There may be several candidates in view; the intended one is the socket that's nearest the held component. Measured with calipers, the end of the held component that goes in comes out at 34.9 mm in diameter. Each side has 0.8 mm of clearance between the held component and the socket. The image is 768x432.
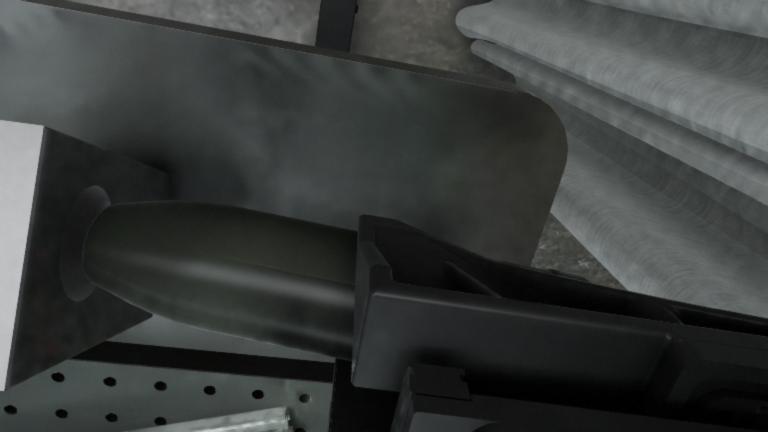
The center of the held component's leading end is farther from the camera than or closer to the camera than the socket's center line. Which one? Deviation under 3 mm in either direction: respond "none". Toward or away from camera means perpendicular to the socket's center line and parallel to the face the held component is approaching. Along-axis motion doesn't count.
closer

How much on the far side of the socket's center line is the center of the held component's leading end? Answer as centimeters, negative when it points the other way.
-0.4

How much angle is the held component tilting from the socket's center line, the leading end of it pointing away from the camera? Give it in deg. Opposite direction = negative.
5

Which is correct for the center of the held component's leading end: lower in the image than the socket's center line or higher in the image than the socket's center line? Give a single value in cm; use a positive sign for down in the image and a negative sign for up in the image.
-0.1

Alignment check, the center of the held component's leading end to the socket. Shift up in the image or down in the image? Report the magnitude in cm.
down, 0.1 cm

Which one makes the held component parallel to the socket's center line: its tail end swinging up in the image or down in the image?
up

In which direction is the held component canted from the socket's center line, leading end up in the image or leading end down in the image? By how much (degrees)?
up, 5°

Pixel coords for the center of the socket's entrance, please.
(89, 243)

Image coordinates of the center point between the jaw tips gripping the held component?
(368, 274)

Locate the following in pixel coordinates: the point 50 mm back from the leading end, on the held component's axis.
(262, 275)

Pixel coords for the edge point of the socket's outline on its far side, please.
(111, 245)

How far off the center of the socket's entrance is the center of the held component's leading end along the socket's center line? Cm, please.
0.6 cm

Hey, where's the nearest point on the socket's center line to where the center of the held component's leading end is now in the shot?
(108, 245)

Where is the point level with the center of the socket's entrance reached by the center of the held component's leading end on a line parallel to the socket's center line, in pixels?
(83, 240)

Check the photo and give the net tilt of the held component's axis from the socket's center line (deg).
8°
